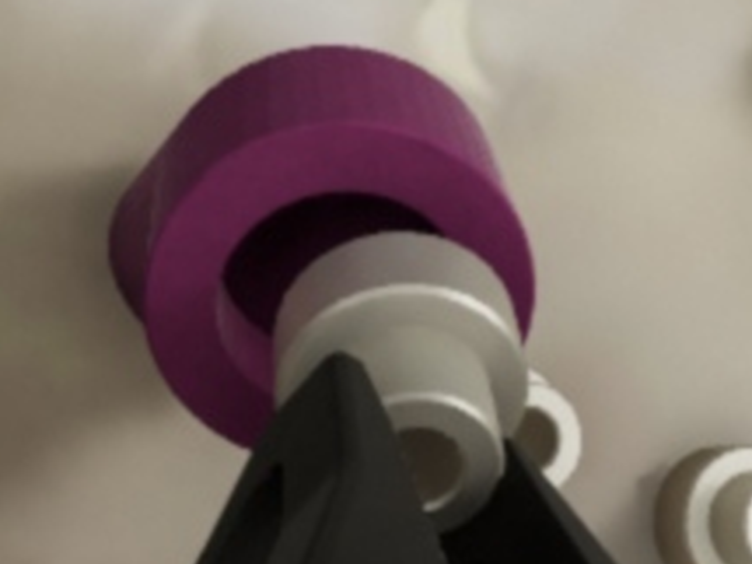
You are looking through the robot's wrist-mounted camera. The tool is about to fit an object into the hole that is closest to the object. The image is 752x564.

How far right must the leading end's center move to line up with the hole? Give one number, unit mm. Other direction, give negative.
-6
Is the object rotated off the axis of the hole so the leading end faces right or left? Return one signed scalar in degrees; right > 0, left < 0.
1
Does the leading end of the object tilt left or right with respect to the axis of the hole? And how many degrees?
1 degree right
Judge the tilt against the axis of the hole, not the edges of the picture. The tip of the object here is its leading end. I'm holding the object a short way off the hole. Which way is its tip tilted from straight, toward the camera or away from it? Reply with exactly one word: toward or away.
toward
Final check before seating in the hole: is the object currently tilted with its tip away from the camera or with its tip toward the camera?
It is tilted with its tip 3° toward the camera.
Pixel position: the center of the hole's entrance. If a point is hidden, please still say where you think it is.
[343, 305]
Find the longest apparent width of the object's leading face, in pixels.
241
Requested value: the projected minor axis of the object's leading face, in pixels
200
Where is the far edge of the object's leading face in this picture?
[409, 433]
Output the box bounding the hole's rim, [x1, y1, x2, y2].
[215, 191, 466, 412]
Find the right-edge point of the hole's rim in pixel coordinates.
[466, 285]
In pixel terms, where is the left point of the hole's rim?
[217, 325]
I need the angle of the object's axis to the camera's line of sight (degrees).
34
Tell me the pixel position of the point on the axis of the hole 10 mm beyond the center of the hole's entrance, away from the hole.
[348, 344]
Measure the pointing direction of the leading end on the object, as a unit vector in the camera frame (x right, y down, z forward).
[-0.14, -0.48, 0.87]
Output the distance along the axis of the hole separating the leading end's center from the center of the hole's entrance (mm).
11
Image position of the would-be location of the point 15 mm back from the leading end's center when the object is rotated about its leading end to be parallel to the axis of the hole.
[407, 403]
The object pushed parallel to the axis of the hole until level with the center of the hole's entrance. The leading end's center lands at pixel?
[387, 295]
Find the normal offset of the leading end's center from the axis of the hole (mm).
6
